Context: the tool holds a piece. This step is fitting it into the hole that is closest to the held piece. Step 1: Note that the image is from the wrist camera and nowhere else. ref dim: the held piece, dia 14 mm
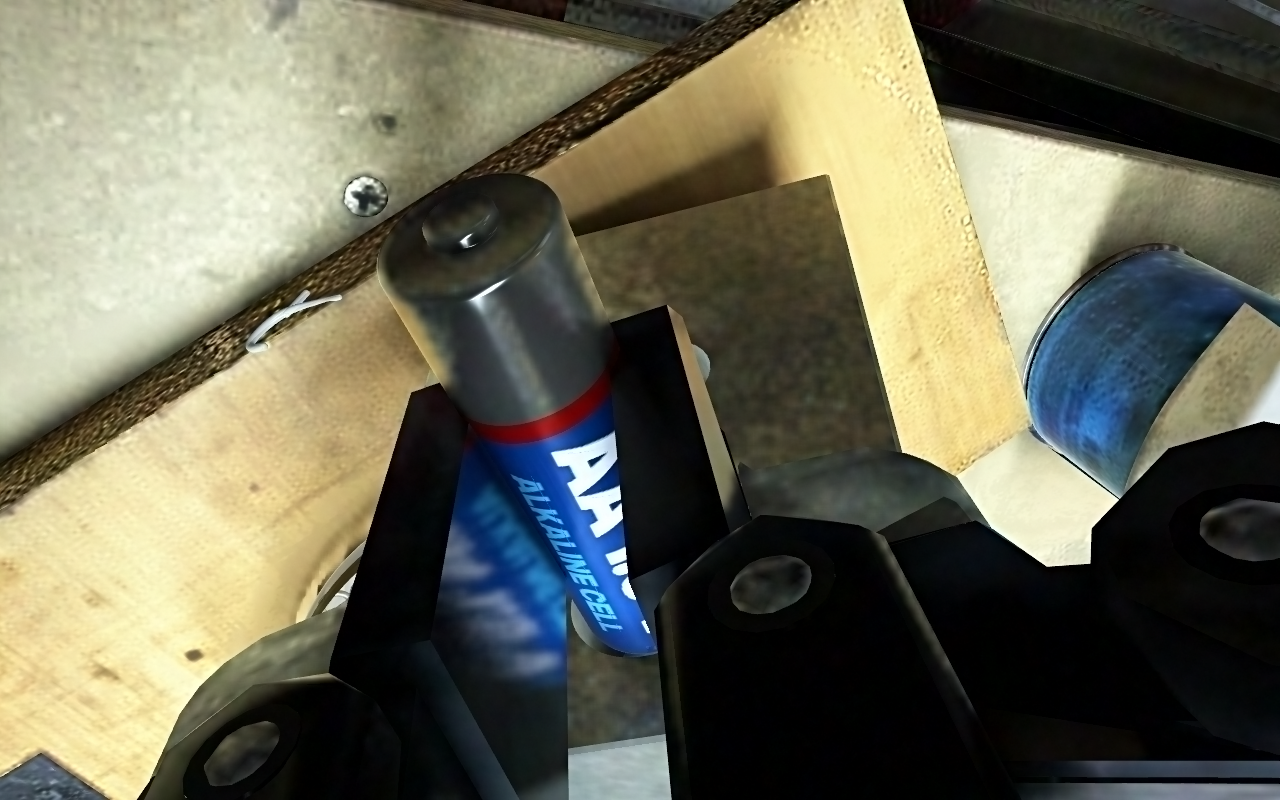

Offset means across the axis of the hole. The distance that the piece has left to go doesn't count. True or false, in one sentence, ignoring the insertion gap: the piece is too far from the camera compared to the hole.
False, it is not too far from the camera.

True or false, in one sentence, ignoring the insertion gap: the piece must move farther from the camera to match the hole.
True, it must move farther from the camera.

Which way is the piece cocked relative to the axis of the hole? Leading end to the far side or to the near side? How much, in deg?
Far side, 8°

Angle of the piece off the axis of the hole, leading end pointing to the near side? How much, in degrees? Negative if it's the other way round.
-8

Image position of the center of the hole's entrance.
(644, 592)

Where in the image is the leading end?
(650, 596)

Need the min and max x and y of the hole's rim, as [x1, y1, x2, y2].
[571, 534, 720, 657]

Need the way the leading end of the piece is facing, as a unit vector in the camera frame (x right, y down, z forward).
[0.27, 0.66, 0.70]

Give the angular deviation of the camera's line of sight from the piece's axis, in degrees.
36°

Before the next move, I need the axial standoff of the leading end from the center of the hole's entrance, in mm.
8.3 mm

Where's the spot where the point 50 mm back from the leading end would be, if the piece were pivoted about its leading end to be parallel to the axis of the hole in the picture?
(464, 169)

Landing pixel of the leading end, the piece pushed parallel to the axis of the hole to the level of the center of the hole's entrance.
(671, 645)

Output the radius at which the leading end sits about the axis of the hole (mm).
8.7 mm
